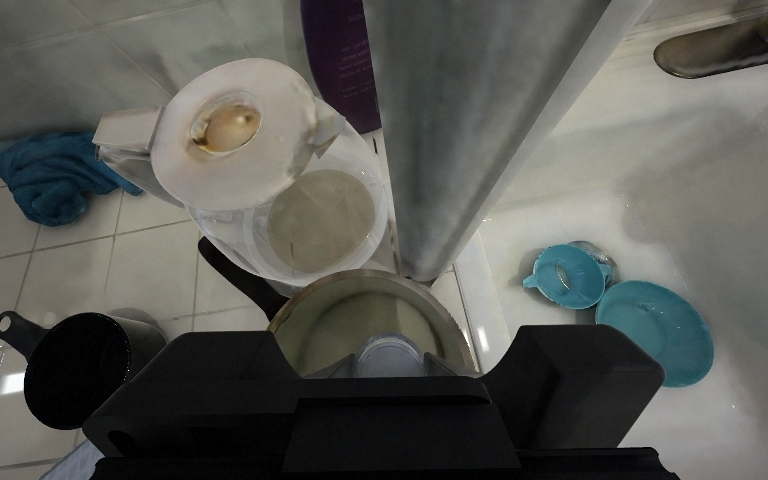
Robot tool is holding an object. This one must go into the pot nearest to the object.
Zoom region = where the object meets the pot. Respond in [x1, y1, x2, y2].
[200, 20, 660, 480]
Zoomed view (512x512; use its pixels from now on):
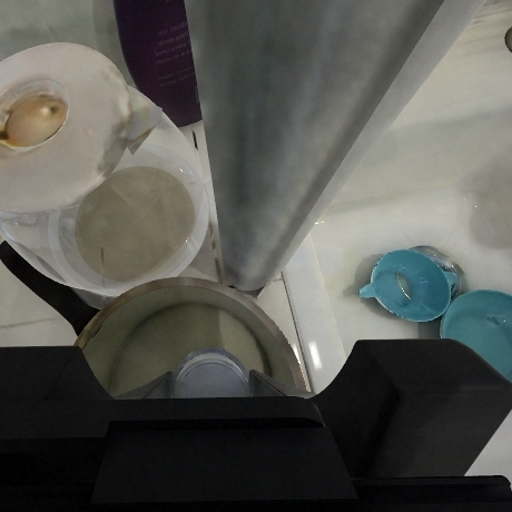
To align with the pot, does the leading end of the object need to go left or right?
Left
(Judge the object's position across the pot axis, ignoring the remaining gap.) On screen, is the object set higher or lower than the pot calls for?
higher
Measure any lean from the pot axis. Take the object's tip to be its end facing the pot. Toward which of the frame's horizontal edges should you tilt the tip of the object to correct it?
Toward the top edge
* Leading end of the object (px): (211, 392)
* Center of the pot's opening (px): (176, 404)
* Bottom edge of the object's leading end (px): (211, 443)
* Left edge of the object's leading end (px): (169, 391)
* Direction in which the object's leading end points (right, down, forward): [0.02, 0.40, 0.92]
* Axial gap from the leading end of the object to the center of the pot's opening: 5 mm
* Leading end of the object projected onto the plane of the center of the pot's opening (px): (211, 390)
